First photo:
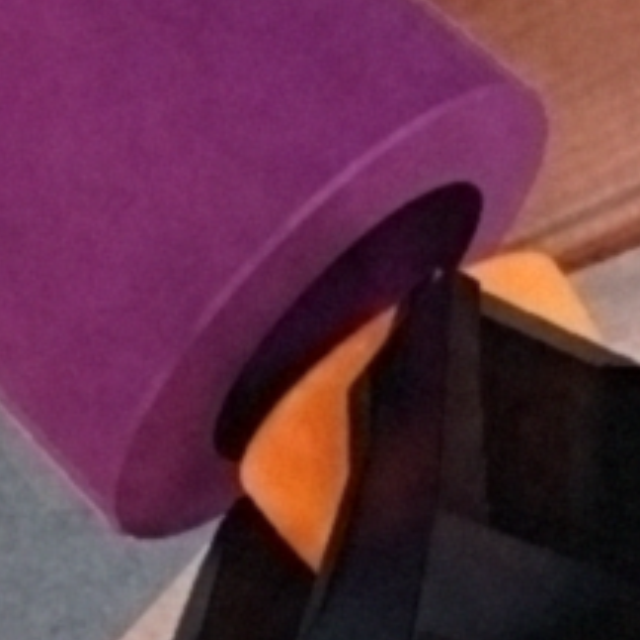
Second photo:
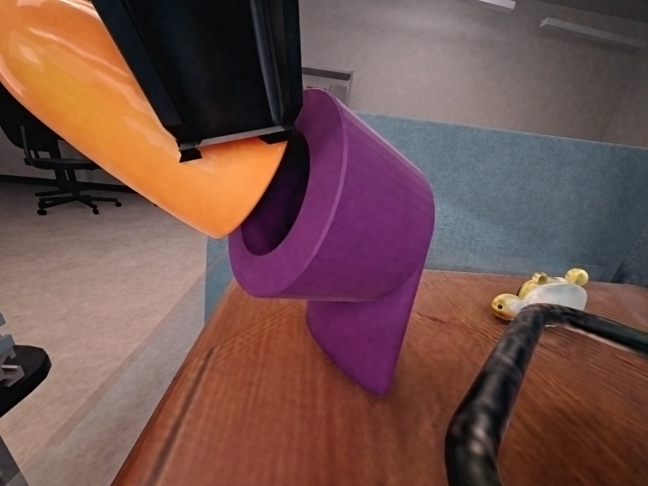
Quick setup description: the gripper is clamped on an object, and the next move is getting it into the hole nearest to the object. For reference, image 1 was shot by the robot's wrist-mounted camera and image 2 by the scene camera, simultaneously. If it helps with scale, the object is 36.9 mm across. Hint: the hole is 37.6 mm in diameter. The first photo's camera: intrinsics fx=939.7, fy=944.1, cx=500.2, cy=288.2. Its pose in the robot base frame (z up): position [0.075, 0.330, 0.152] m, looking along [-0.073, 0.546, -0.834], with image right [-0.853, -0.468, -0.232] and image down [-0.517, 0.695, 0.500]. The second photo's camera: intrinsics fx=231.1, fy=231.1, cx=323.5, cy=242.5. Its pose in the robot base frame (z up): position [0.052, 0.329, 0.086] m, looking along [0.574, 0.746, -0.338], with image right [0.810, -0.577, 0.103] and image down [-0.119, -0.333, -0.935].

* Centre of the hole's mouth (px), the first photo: (358, 324)
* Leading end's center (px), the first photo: (397, 363)
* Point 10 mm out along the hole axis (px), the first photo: (427, 389)
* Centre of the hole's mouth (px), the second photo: (269, 192)
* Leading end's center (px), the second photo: (252, 177)
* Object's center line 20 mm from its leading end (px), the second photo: (169, 126)
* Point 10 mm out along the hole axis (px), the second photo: (235, 179)
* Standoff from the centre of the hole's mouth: 6 mm
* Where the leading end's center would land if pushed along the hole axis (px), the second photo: (273, 186)
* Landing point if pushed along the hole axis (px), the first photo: (352, 320)

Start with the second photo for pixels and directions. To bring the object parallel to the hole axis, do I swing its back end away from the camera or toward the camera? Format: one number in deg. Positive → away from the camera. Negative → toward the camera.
-5

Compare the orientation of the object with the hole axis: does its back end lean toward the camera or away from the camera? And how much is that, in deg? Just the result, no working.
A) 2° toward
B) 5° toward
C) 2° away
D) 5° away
D

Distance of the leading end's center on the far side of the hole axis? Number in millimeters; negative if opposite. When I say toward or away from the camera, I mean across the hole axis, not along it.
-2

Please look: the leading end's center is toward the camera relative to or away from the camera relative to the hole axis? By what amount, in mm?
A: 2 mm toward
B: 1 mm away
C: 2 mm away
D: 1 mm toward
A

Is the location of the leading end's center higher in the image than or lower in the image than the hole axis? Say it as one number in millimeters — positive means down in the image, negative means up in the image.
-2

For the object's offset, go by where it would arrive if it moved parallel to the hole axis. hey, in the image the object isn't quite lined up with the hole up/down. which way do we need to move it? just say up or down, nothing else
down

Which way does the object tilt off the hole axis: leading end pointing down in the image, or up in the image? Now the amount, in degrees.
11° down

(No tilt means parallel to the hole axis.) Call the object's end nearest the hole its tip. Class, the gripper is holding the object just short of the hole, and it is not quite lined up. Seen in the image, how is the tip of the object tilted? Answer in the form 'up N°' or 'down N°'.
down 11°
